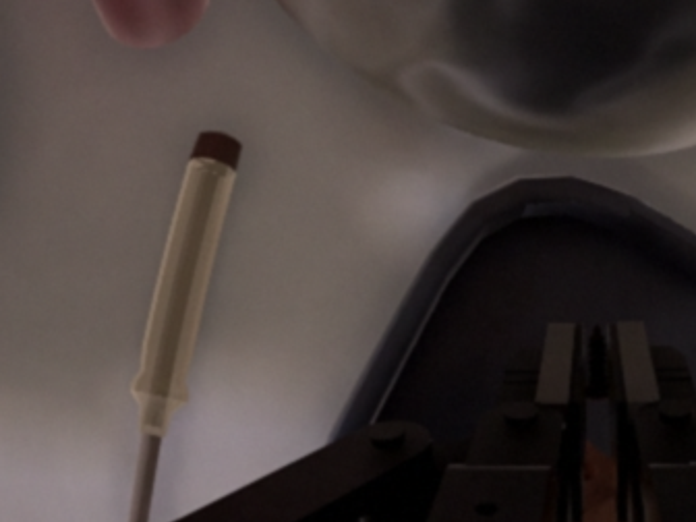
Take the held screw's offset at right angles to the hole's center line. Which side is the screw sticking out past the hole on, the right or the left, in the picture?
right
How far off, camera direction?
3 mm too far from the camera.
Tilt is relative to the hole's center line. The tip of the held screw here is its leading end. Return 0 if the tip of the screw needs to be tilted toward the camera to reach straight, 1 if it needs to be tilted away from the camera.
1
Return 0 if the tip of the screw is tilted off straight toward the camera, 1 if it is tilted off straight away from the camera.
0
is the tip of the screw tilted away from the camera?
no
